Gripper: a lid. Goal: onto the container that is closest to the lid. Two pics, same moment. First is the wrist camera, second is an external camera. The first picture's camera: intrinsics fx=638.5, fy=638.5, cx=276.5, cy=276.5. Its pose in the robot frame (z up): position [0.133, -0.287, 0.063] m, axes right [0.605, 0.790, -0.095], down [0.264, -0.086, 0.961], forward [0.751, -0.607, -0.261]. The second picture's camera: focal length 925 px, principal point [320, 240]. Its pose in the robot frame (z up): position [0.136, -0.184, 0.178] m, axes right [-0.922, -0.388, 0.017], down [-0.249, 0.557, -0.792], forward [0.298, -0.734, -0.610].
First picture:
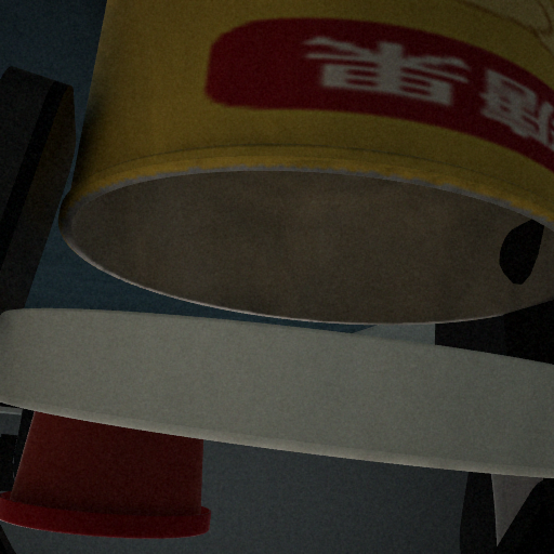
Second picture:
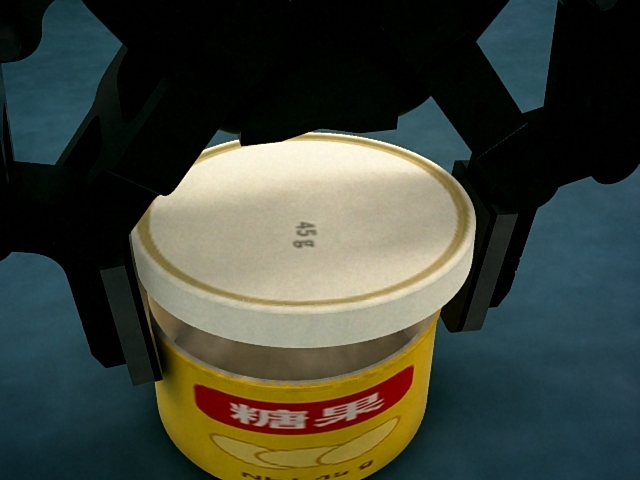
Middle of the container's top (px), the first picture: [316, 273]
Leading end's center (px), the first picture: [306, 359]
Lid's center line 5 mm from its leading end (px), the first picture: [302, 397]
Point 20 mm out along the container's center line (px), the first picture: [304, 414]
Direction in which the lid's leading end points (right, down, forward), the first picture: [0.12, -0.98, 0.18]
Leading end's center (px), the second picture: [304, 241]
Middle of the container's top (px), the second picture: [292, 275]
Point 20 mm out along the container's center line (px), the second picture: [292, 206]
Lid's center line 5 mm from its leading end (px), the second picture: [303, 222]
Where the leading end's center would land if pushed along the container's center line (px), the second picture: [303, 285]
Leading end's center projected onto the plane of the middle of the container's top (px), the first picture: [314, 264]
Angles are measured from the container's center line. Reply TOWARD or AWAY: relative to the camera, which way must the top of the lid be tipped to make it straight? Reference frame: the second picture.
TOWARD
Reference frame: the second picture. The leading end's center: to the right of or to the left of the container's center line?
Right
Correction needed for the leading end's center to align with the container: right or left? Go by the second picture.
Left
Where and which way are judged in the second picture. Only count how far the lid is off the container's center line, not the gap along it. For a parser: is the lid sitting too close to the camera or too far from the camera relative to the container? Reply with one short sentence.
It is too close to the camera.
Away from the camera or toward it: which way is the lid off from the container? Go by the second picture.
toward
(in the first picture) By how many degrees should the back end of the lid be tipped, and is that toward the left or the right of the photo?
1.6°, toward the right.
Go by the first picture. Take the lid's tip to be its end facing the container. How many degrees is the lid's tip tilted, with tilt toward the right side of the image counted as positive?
1.6°
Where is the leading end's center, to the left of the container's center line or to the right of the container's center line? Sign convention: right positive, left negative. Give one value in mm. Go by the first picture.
0
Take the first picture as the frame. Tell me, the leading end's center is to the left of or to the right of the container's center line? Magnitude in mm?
0 mm
